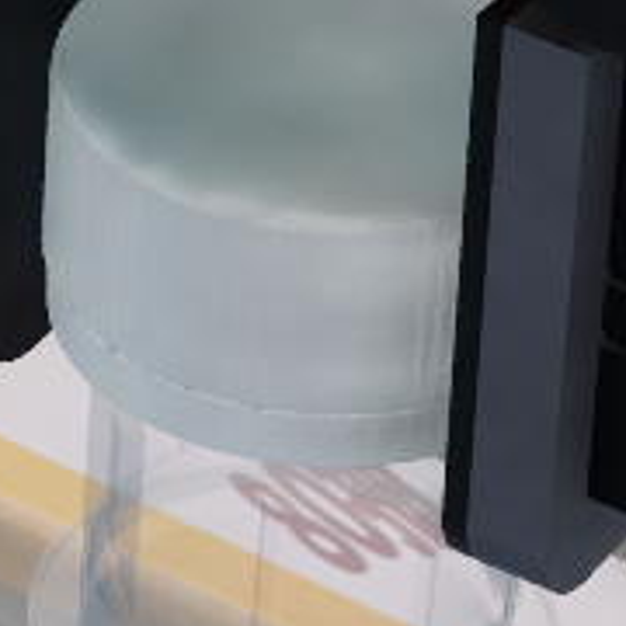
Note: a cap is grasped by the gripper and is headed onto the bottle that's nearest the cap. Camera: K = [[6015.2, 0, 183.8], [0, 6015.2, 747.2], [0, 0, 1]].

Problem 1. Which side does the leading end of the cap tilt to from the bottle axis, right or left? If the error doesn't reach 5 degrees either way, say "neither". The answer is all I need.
neither
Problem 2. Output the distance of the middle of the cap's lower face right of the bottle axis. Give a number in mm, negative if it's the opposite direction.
-0.4
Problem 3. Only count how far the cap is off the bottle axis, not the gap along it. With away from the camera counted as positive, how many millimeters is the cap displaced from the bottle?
2.4 mm
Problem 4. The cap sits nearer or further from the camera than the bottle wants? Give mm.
Further, 2.4 mm.
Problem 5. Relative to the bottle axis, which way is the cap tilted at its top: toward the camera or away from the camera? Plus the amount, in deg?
toward, 1 degree
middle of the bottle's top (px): [317, 376]
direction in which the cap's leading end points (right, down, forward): [-0.05, 0.77, 0.63]
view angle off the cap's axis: 55 degrees
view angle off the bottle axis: 55 degrees
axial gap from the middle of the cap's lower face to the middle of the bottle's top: 2.9 mm
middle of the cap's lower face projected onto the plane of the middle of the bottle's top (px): [312, 351]
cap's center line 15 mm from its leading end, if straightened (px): [337, 83]
